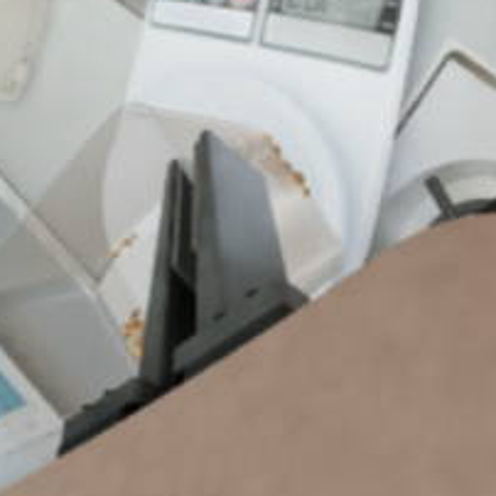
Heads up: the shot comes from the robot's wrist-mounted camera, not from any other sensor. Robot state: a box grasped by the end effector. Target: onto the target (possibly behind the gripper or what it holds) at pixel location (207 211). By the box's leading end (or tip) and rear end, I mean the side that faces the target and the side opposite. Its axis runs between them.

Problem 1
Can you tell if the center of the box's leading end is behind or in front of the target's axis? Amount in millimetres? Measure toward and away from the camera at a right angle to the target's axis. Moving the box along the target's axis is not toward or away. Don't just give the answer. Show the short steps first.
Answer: Leading end at [199, 270], target at [207, 211]
Gap along the axis ≈ 36.0 mm
Pushed straight on, it lands at [238, 257]
Its miss has a component of 18.5 px toward the viewer
Scale that way ≈ 1.72 px/mm
Offset = 18.5 / 1.72 = 10.8 mm
Answer: 10.8 mm in front
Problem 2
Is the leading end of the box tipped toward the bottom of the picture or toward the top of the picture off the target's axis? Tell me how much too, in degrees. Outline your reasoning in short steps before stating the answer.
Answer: Leading end at [199, 270]
50 mm back along its center line: [128, 296]
If it were straight, that would be at [127, 294]
The difference has a component of 1.9 px toward the bottom of the picture
At about 2.65 px/mm, that's 1.9 / 2.65 = 0.7 mm
Its rear end leans asin(0.7 / 50) = 1° that way, so its leading end points toward the top of the picture
Answer: 1° up
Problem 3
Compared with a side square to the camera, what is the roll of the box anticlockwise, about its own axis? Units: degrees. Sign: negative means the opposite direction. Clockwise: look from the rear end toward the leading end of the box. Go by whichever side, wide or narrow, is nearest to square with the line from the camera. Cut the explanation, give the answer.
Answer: 15
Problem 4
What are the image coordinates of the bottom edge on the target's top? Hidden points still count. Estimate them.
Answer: [242, 346]
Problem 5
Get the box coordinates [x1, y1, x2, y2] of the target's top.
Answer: [101, 70, 340, 347]
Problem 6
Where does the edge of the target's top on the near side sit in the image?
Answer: [335, 173]
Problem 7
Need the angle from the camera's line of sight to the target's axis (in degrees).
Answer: 32
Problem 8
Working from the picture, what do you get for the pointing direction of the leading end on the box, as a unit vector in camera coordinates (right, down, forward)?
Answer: [0.55, -0.12, 0.83]
